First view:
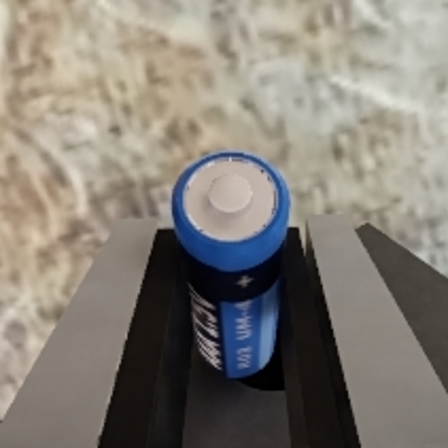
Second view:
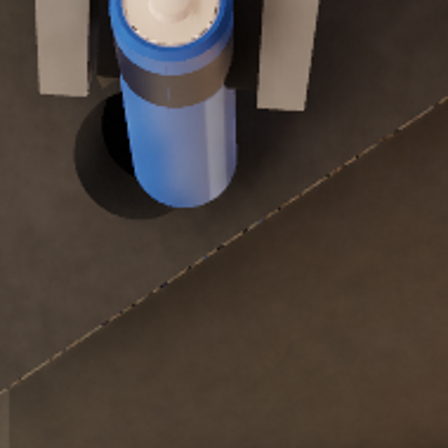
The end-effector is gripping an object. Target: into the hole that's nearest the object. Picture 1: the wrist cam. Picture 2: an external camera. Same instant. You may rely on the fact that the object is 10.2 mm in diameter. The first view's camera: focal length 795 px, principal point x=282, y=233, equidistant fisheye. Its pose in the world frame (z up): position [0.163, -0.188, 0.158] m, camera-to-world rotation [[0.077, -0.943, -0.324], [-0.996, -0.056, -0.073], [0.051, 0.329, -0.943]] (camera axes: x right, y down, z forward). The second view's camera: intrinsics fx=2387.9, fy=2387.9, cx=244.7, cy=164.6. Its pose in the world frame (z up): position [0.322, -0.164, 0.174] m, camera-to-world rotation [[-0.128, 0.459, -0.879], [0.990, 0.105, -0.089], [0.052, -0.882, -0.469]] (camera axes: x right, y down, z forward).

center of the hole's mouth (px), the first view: x=271, y=353
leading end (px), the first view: x=236, y=342
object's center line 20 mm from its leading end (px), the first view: x=233, y=289
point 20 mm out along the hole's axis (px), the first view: x=275, y=239
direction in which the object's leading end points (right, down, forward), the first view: [-0.04, 0.42, 0.91]
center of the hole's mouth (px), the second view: x=139, y=155
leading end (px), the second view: x=185, y=161
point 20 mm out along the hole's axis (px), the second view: x=119, y=183
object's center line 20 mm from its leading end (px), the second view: x=178, y=91
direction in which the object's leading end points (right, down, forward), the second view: [0.00, 0.31, 0.95]
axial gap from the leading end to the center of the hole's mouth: 2.3 mm
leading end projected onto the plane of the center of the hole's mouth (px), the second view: x=186, y=158
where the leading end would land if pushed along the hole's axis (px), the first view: x=236, y=354
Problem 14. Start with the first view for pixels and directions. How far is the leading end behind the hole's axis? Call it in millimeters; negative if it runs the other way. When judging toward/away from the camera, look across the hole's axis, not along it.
-0.2
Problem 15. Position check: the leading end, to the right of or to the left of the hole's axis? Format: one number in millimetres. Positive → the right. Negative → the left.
-4.8
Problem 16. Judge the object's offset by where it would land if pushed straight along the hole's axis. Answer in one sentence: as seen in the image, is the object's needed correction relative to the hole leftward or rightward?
Its needed correction is rightward.
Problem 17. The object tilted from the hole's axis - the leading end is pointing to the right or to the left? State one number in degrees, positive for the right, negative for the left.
0
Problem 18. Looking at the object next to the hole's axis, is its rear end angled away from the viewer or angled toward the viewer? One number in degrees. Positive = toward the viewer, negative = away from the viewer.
26
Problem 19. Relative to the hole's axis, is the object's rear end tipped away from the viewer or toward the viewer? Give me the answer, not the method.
toward
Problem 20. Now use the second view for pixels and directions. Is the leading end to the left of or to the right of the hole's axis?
right
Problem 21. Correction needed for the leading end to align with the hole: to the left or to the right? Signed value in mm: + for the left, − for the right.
4.8
